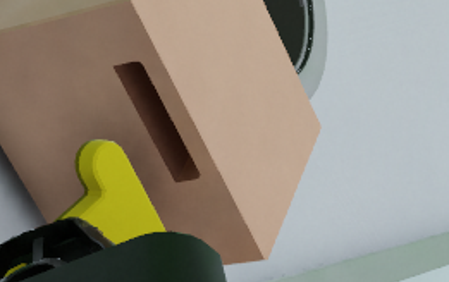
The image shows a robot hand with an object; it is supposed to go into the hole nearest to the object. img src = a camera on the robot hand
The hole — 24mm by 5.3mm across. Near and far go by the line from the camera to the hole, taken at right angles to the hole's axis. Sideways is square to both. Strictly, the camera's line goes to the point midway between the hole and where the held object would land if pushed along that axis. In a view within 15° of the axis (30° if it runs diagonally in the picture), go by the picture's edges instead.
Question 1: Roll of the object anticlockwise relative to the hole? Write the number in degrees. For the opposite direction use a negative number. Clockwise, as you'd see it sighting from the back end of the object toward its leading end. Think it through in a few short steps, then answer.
Across its leading end, its midline runs from [111, 135] to [168, 246]
Matched to the hole, that would run from [112, 135] to [167, 246]
So it's rolled about 1° anticlockwise
Answer: 1
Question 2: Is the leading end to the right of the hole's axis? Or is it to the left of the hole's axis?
right
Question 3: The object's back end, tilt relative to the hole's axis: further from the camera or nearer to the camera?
further
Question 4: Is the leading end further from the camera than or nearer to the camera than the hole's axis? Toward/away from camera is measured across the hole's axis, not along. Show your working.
Leading end at [140, 191], hole at [158, 123]
Gap along the axis ≈ 14.9 mm
Pushed straight in, it lands at [171, 134]
Its miss has a component of 3.4 px further from the camera
Scale that way ≈ 4.55 px/mm
Offset = 3.4 / 4.55 = 0.7 mm
Answer: further
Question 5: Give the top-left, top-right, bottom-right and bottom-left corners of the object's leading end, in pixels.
[102, 134], [120, 135], [177, 247], [159, 245]
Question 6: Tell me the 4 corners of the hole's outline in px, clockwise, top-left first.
[112, 66], [140, 59], [202, 178], [175, 182]
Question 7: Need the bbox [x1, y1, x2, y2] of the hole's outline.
[112, 59, 202, 182]
